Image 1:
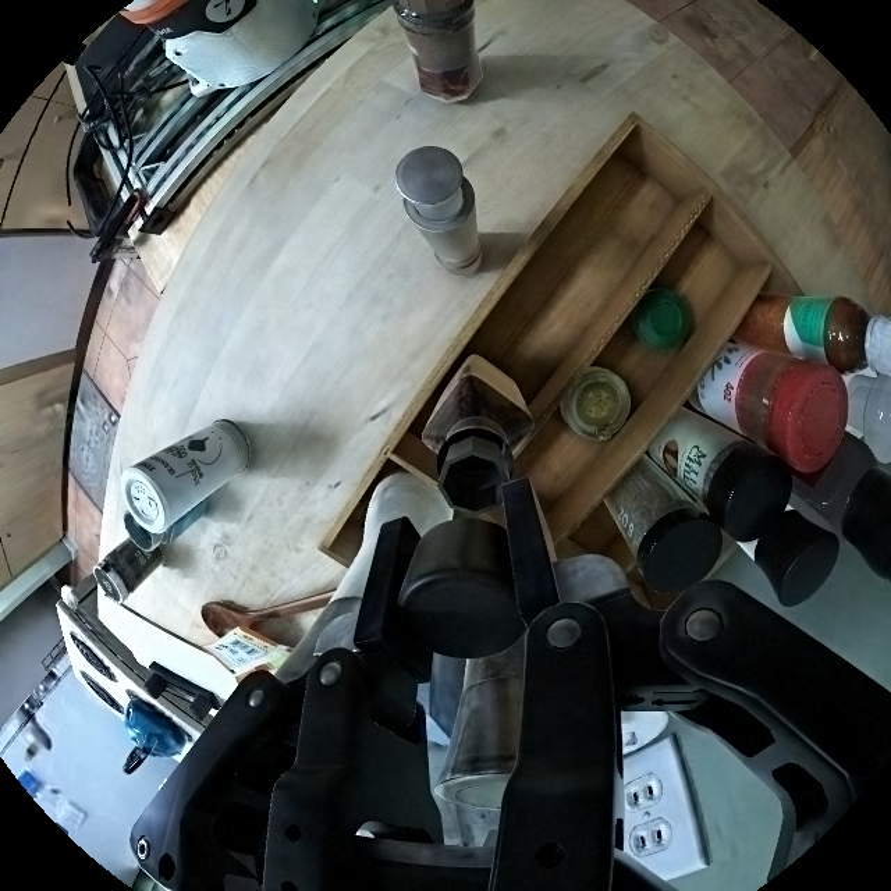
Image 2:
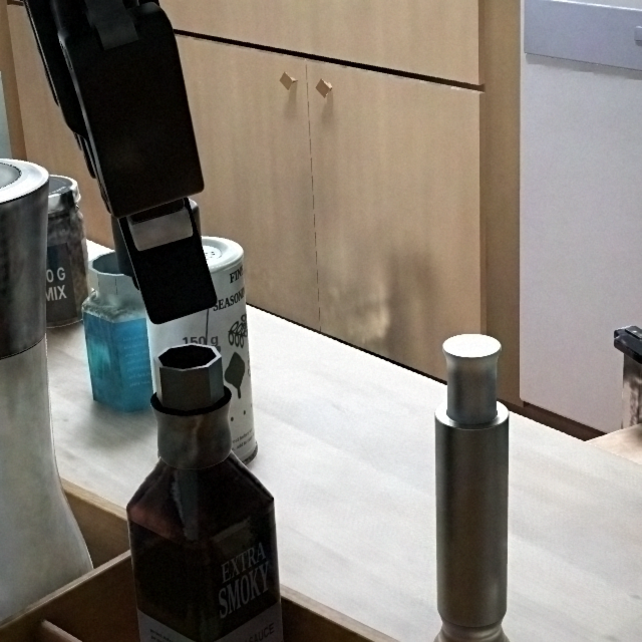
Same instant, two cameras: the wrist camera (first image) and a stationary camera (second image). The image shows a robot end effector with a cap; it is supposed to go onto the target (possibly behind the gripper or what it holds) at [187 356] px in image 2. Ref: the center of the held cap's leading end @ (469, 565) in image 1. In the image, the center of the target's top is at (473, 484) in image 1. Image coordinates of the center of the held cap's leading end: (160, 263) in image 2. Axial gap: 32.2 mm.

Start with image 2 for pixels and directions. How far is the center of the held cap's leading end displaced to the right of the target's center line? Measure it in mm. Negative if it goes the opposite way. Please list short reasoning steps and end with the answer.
Leading end at (160, 263), target at (187, 356)
Gap along the axis ≈ 32.2 mm
Pushed straight on, it lands at (169, 356)
Its miss has a component of 17.9 px left
Scale that way ≈ 3.1 px/mm
Offset = 17.9 / 3.1 = 5.8 mm
=> -5.8
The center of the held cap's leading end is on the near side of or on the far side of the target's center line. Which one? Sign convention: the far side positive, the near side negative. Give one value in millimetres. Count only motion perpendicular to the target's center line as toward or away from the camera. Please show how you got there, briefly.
Image 2: leading end at (160, 263), target at (187, 356)
Image 1: leading end at (469, 565), target at (473, 484)
Let g be the gap along the axis, d the offset away from image 2's camera, and s the offset to the right in image 2
s ≈ -5.8 mm
In image 2 it looks 30.0 mm out along the axis: 0.91 g + 0.4 d = 30.0
In image 1 it looks 0.4 mm across the axis (right is positive): -0.96 d - 0.29 s = 0.4
Solving: g = 32.4 mm, d = 1.3 mm
=> 1.3
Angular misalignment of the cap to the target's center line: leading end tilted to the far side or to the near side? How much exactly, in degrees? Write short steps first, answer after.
If it were straight, the cap would be seen about 70° from end-on
It's seen about 71° from end-on
Its back end leans 71 - 70 = 1° to the far side, so its leading end points to the near side
=> 1 degree to the near side
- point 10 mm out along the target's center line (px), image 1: (472, 499)
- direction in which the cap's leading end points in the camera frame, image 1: [0.11, -0.35, 0.93]
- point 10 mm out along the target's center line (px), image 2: (184, 328)
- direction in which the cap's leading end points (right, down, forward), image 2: [0.06, 0.93, 0.37]
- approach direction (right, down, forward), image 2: [0.04, 0.92, 0.39]
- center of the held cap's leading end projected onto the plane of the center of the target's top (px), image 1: (473, 501)
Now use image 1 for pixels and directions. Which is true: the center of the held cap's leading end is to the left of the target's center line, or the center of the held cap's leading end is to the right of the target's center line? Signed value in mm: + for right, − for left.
0.3
